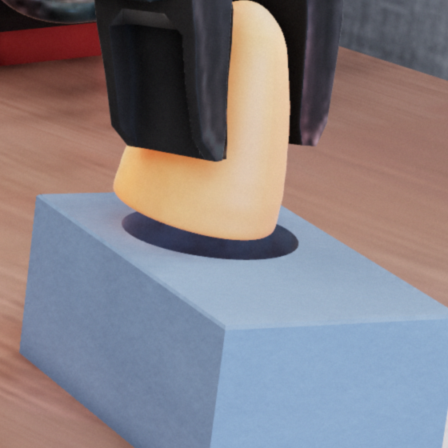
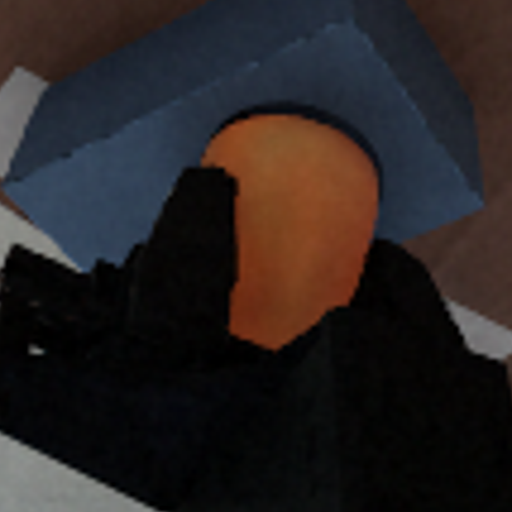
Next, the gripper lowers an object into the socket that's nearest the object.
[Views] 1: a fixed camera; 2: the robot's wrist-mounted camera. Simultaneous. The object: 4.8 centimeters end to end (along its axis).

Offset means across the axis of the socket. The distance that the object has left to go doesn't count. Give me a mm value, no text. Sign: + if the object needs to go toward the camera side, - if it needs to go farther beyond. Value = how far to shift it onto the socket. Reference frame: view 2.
-4
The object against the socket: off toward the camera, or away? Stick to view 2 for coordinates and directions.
toward the camera
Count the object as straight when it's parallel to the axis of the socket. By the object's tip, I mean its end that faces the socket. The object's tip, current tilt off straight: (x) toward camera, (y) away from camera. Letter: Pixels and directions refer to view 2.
x
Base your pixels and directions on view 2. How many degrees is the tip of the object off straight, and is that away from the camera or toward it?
8°, toward the camera
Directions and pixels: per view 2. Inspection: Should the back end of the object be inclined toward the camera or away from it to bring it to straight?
The back end should be inclined 8° toward the camera.
